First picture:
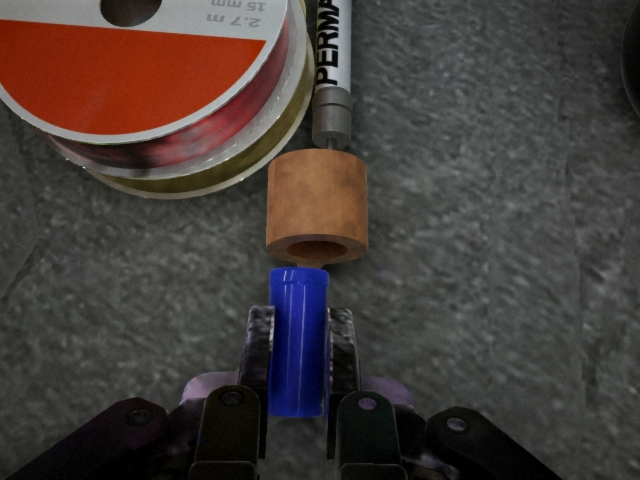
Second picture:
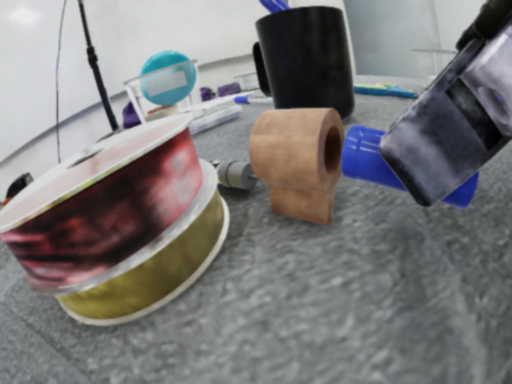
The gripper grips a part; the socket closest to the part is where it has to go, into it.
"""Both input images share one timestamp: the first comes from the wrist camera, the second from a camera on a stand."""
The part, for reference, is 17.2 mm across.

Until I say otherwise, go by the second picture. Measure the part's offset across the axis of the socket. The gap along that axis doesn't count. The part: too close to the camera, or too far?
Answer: Too close
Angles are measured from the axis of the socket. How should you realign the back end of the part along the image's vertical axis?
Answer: Tilt it up
